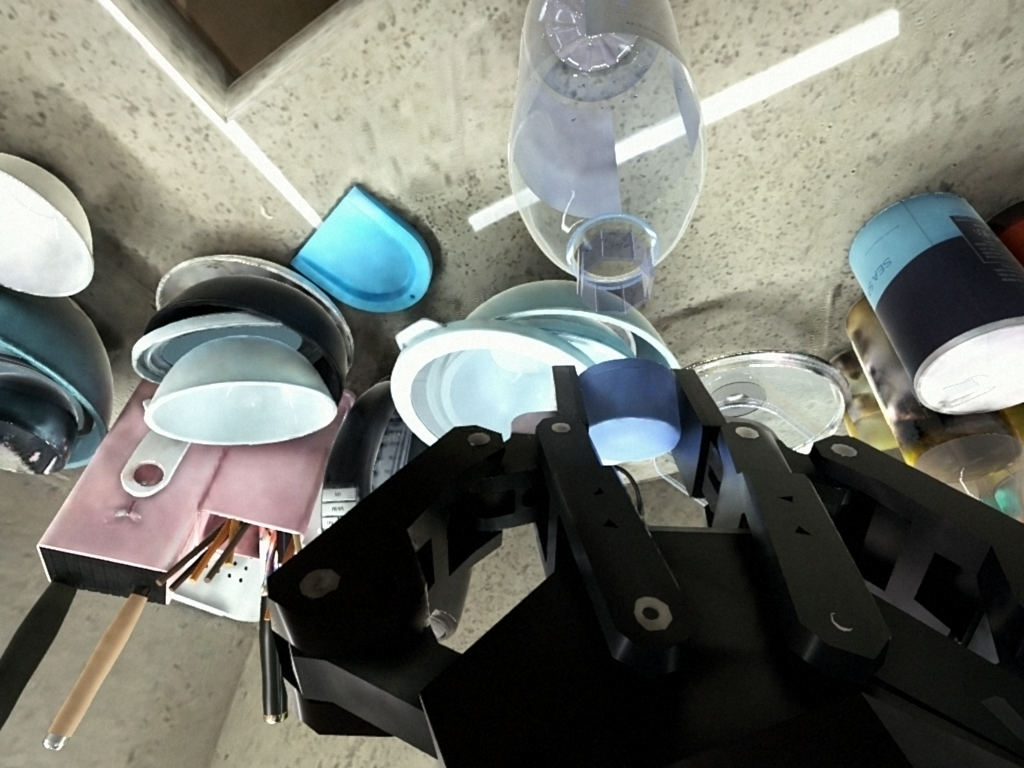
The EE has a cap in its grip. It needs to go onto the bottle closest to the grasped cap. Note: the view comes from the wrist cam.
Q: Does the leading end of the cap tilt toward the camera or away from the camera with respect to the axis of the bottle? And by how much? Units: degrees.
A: Toward, 9 deg

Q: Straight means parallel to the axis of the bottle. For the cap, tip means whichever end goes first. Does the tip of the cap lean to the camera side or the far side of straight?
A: It leans to the camera side, by 9°.

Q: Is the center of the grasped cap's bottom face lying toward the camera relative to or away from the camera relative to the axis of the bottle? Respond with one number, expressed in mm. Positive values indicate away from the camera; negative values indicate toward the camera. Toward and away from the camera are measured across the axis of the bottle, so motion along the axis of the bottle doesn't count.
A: 13.4

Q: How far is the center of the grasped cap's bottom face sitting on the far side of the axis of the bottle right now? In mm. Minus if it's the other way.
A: 13.4
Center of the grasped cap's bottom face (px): (623, 385)
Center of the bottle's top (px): (614, 287)
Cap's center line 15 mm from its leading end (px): (626, 430)
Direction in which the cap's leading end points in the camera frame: [0.04, -0.85, 0.53]
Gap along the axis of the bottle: 29.4 mm
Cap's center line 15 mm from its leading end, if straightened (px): (626, 426)
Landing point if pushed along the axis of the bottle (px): (617, 318)
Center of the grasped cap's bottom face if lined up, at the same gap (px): (620, 355)
